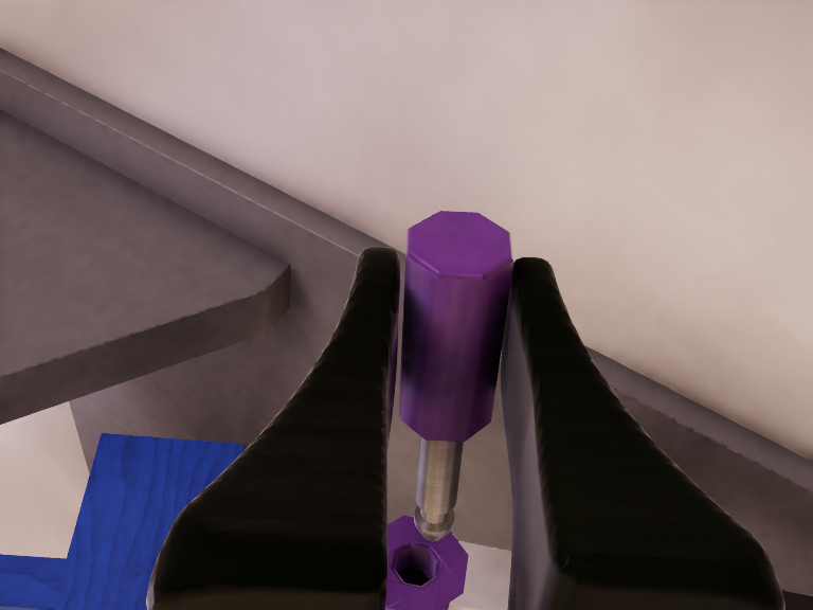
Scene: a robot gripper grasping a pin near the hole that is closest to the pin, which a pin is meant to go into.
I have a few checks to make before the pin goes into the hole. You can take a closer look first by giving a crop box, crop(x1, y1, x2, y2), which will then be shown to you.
crop(350, 400, 560, 610)
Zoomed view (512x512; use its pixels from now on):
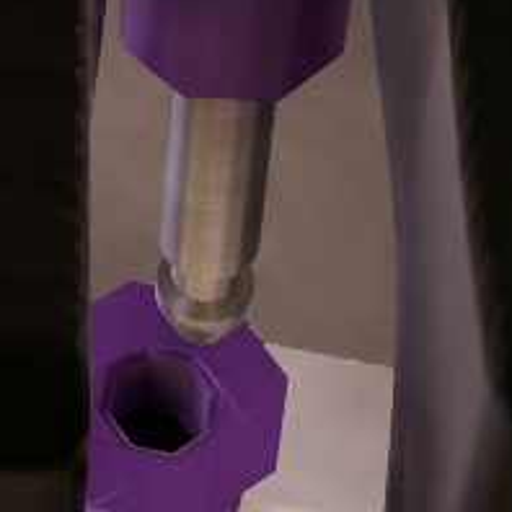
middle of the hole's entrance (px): [161, 401]
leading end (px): [201, 325]
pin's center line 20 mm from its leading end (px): [215, 173]
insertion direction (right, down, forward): [-0.09, 0.67, 0.73]
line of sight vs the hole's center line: 28.1 deg
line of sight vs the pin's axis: 34.8 deg
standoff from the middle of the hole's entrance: 14.0 mm
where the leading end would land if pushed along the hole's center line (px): [183, 405]
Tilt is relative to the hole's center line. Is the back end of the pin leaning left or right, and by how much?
Left, 4.3°
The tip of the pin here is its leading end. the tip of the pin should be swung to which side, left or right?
left
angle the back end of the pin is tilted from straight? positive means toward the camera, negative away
-4.6°
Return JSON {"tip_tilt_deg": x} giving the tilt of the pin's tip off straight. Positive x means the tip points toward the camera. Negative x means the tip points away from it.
{"tip_tilt_deg": 4.6}
